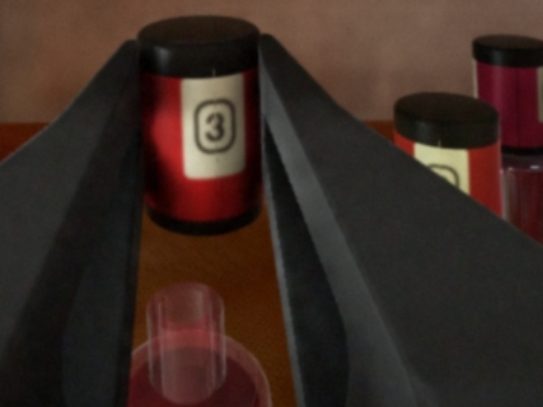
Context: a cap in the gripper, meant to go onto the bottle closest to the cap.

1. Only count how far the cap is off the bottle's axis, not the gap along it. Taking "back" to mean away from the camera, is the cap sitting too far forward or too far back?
too far back
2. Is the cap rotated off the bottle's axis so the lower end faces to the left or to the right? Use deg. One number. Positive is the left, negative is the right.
0
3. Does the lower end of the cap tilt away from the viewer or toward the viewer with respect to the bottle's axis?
Away
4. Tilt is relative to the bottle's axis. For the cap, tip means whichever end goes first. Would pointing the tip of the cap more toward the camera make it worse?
No
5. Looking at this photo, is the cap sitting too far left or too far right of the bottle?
It's sitting too far right.
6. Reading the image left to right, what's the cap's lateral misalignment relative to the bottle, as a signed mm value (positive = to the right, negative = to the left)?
+4.2 mm
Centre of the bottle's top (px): (185, 305)
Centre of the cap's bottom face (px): (204, 201)
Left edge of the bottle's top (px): (146, 307)
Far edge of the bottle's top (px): (184, 281)
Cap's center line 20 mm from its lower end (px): (200, 93)
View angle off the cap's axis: 61 degrees
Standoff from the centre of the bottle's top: 14.4 mm
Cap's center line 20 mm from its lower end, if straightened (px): (199, 91)
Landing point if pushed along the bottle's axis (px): (207, 280)
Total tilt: 3 degrees
